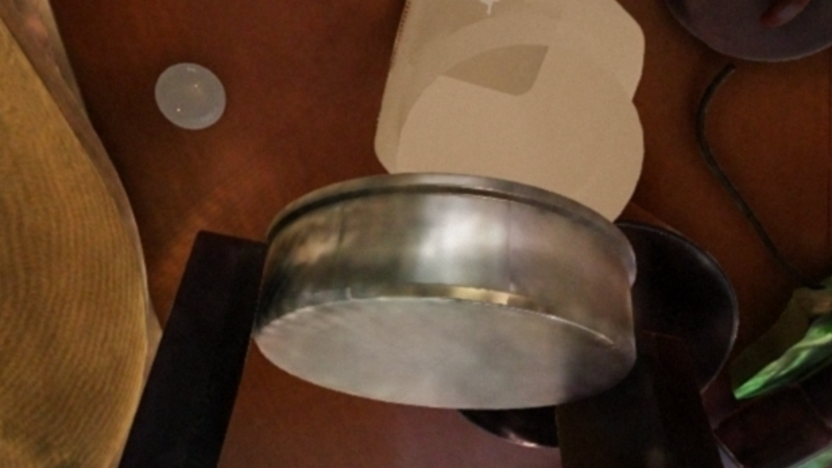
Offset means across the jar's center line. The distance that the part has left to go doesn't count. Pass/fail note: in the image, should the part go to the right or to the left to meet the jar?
To the right
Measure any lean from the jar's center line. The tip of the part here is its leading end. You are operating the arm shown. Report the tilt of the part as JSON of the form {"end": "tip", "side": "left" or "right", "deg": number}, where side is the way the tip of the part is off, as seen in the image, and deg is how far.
{"end": "tip", "side": "right", "deg": 8}
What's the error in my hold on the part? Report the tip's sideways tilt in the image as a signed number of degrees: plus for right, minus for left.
8°
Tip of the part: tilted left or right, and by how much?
Right by 8°
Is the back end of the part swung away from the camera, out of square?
Yes
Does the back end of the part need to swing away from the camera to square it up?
No
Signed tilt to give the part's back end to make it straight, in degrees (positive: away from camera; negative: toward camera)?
-30°
